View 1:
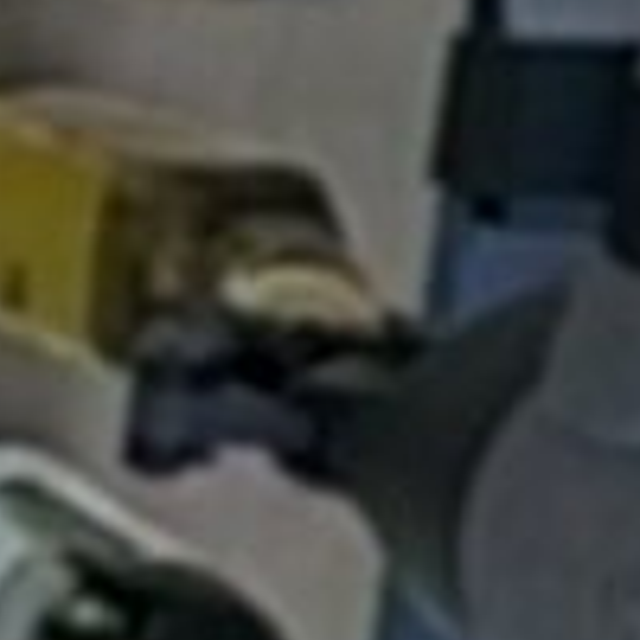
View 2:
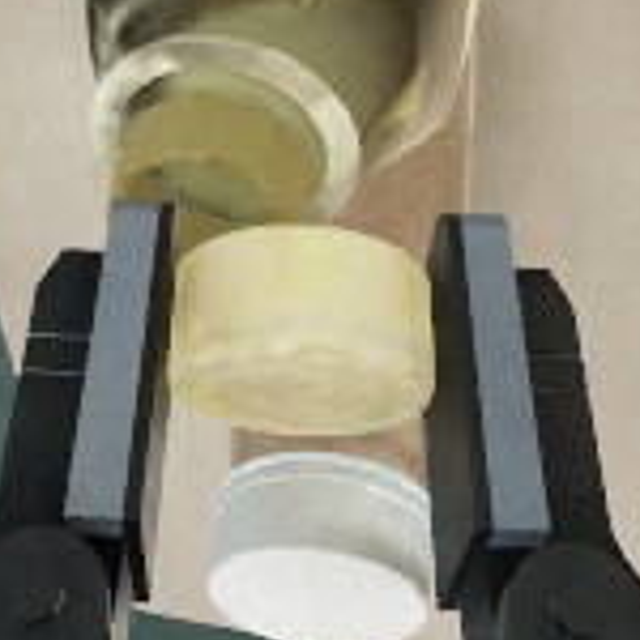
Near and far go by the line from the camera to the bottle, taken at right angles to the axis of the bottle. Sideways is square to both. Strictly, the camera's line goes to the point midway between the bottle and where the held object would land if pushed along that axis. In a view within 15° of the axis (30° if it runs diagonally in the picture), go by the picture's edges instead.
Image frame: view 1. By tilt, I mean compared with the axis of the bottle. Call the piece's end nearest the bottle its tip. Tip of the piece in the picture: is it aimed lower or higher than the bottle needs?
lower

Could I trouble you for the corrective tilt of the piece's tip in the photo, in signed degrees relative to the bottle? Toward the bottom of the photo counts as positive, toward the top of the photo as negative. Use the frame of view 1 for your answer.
-9°

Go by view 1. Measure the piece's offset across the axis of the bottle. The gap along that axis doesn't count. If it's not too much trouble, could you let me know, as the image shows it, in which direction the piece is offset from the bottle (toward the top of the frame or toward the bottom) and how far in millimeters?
Toward the bottom of the frame, 5.8 mm

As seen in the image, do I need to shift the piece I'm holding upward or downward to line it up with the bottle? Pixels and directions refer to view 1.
upward

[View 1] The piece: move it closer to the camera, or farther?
Farther

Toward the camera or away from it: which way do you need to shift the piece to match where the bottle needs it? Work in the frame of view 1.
Away

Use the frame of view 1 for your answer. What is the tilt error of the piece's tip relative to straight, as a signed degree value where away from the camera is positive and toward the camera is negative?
+13°

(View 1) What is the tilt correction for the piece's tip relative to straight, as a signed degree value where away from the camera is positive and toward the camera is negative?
-13°
